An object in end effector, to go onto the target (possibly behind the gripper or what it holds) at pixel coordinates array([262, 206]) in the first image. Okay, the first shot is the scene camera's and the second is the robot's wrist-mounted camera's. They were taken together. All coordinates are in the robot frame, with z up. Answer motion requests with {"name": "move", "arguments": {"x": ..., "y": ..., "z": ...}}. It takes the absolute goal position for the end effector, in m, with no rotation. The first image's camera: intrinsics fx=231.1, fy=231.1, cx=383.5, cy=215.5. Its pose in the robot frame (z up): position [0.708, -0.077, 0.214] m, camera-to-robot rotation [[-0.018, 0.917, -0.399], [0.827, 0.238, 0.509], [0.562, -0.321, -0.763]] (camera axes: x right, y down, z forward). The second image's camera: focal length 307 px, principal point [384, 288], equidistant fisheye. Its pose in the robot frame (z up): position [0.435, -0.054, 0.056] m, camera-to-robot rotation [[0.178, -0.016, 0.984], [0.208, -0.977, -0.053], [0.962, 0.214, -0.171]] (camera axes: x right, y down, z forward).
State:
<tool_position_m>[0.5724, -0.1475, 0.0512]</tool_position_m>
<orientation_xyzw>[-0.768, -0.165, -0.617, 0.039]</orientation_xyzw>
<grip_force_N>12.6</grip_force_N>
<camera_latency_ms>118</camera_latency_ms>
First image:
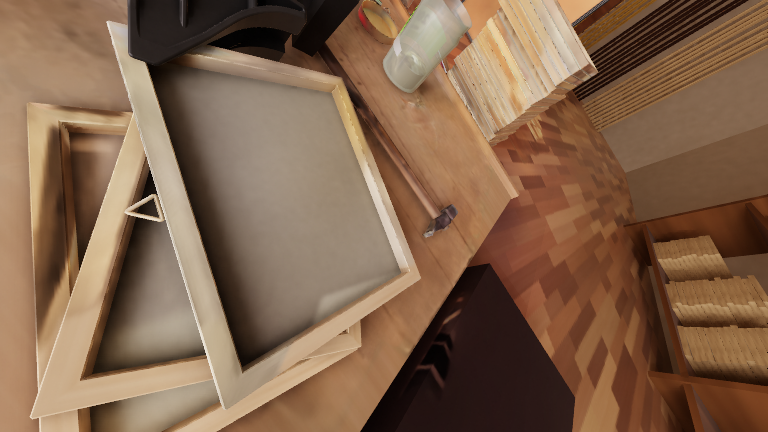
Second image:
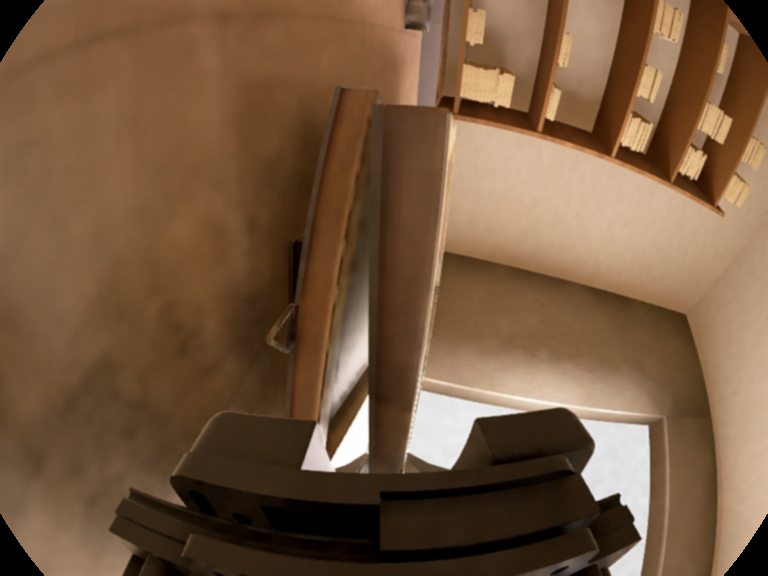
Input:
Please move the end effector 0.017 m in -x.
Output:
{"name": "move", "arguments": {"x": 0.5554, "y": -0.1475, "z": 0.0512}}
